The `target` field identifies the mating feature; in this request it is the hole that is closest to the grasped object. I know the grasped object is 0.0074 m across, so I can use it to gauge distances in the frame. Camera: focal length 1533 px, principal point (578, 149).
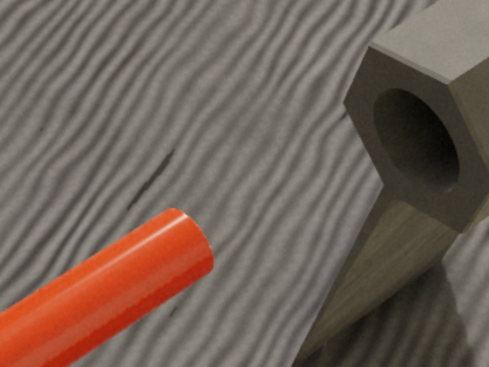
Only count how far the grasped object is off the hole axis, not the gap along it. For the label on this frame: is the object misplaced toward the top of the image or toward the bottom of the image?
Top

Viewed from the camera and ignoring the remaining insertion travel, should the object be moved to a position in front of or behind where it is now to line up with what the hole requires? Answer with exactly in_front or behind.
in_front

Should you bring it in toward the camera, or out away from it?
In toward the camera
